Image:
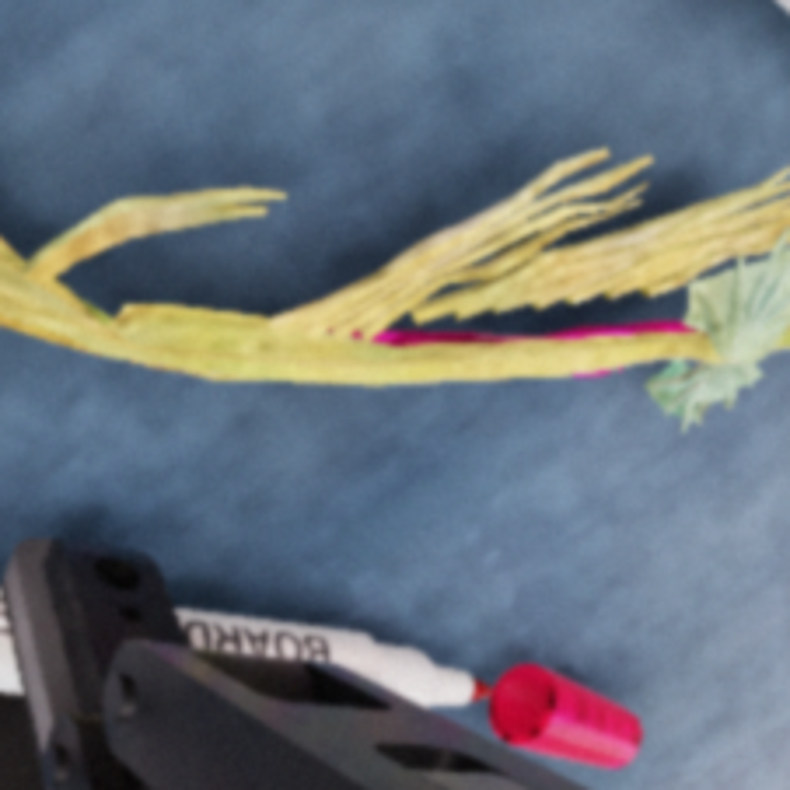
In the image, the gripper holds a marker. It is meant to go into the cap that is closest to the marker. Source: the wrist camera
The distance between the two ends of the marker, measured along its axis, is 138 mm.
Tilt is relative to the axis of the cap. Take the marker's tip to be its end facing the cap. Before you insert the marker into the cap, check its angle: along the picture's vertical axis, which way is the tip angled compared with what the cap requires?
Up
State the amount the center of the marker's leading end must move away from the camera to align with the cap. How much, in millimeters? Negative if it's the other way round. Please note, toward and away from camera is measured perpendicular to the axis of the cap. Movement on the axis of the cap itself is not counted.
0.5
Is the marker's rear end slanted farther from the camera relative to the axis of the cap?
Yes
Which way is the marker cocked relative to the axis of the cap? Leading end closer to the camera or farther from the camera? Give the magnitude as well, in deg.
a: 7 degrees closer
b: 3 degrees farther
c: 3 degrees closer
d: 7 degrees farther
a
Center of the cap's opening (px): (521, 703)
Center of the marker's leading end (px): (490, 691)
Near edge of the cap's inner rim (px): (545, 712)
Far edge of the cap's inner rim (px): (497, 695)
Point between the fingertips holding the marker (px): (59, 648)
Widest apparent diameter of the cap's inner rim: 64 px
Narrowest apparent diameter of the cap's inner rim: 50 px
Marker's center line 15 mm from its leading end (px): (430, 684)
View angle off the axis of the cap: 37 degrees
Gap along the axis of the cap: 11.4 mm
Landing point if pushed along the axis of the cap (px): (523, 703)
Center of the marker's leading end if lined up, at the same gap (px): (487, 691)
